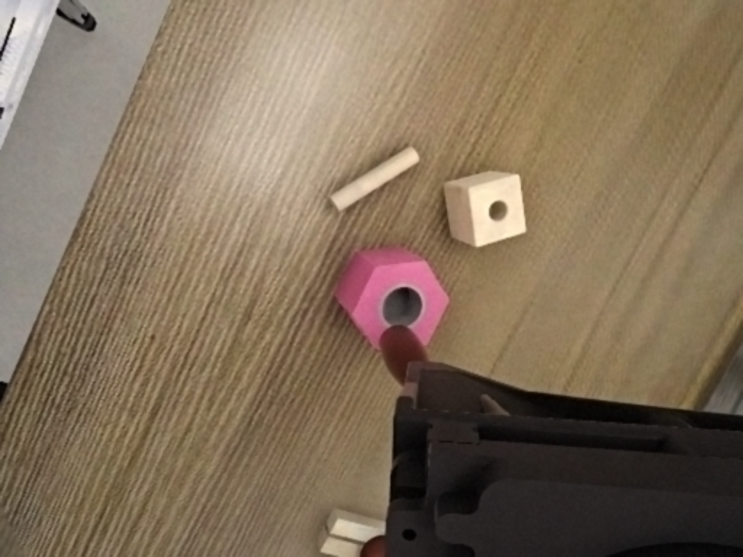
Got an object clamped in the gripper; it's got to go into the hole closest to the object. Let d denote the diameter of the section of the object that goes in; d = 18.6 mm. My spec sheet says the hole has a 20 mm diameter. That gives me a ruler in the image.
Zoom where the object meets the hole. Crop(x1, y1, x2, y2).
crop(300, 270, 450, 420)
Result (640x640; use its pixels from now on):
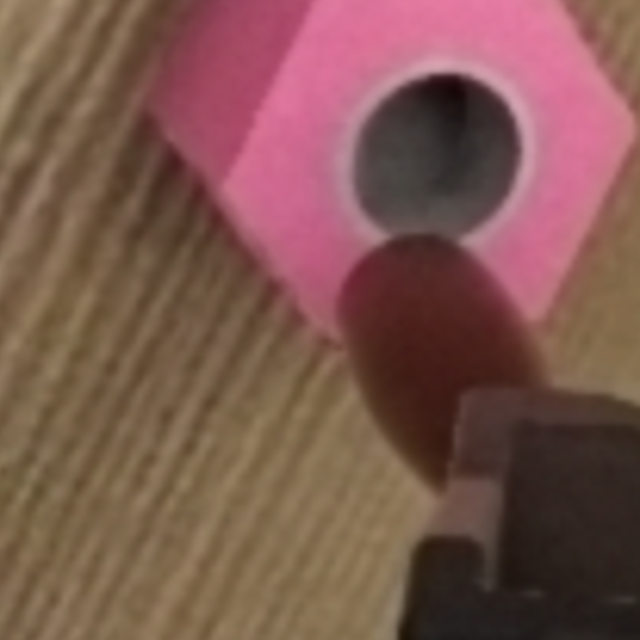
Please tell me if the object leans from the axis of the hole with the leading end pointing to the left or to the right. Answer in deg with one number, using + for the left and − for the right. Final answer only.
-10
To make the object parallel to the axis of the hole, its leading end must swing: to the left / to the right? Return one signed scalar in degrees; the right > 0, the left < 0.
-10
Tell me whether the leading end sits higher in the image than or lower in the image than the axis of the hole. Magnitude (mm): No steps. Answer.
lower, 11.8 mm
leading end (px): (415, 307)
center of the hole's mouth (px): (437, 159)
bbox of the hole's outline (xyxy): [351, 73, 521, 245]
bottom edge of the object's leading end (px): (414, 383)
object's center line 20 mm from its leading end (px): (453, 383)
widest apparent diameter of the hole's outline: 181 px
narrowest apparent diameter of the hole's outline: 159 px
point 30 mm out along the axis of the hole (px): (546, 249)
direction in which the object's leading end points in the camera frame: [-0.14, -0.25, 0.96]
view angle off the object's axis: 24°
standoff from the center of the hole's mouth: 12.8 mm
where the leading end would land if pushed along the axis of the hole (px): (374, 266)
